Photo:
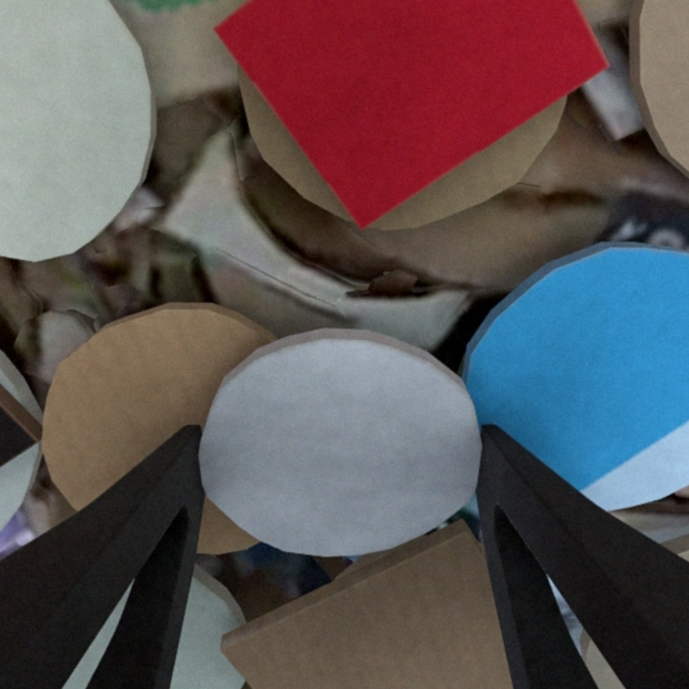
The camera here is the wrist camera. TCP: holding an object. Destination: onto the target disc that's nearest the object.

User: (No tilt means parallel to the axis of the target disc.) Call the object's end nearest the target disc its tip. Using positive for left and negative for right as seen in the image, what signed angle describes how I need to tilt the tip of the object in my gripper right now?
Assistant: -2°
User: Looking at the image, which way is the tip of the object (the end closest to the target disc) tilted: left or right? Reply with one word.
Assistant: left
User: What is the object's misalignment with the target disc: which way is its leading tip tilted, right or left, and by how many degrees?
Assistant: Left, 2 degrees
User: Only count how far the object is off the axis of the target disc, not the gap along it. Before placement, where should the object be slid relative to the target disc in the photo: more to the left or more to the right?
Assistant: It should be slid more to the left.
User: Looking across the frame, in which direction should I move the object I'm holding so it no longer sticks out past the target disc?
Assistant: To the left.
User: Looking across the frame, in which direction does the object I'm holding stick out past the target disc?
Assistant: To the right.
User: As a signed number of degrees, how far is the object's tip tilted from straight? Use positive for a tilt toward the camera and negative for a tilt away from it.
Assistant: +6°
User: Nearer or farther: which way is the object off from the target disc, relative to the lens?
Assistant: Nearer
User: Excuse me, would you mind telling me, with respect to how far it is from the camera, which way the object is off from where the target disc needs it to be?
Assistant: Too near the camera
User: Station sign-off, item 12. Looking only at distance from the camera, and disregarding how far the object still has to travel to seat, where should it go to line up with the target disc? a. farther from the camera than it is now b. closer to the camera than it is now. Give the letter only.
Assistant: a
